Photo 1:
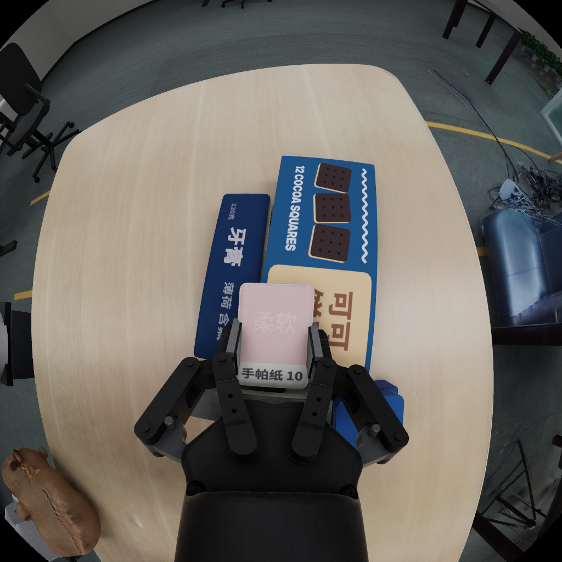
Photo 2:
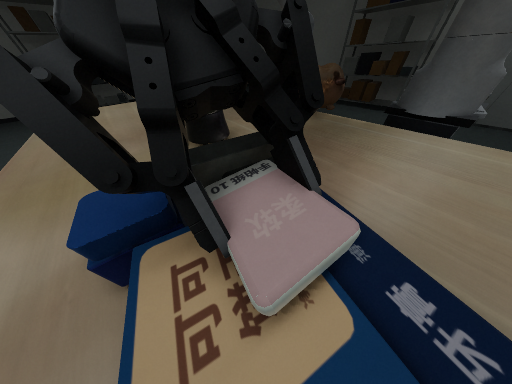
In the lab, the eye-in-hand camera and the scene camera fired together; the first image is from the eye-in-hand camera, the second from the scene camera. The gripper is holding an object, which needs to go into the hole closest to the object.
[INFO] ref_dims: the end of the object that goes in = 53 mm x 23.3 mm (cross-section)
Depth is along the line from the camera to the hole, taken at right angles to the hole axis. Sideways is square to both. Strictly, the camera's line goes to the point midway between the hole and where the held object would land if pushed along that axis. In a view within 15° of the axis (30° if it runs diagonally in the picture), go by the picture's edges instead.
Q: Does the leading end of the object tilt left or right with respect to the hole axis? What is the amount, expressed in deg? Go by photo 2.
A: 1 deg right
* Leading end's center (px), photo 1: x=271, y=385
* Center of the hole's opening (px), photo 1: x=250, y=386
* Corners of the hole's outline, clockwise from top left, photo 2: x=220, y=173, x=283, y=152, x=281, y=177, x=226, y=199
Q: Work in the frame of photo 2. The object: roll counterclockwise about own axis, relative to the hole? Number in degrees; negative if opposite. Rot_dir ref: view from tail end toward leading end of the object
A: 7
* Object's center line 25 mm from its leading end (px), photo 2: x=256, y=203
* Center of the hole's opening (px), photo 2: x=255, y=175
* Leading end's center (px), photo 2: x=239, y=182
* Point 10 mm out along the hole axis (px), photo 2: x=262, y=182
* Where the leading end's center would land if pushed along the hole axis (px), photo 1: x=270, y=388
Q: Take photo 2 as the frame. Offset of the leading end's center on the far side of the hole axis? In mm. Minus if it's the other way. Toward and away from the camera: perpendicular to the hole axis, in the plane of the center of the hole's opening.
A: -10
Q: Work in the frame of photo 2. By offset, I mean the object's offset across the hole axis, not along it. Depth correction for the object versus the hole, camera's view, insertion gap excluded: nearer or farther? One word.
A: farther
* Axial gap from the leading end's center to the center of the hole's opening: 3 mm
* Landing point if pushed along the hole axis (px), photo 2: x=237, y=180
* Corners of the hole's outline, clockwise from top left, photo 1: x=212, y=385, x=222, y=379, x=287, y=385, x=285, y=393
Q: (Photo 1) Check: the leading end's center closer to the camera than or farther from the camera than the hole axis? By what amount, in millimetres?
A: 4 mm closer
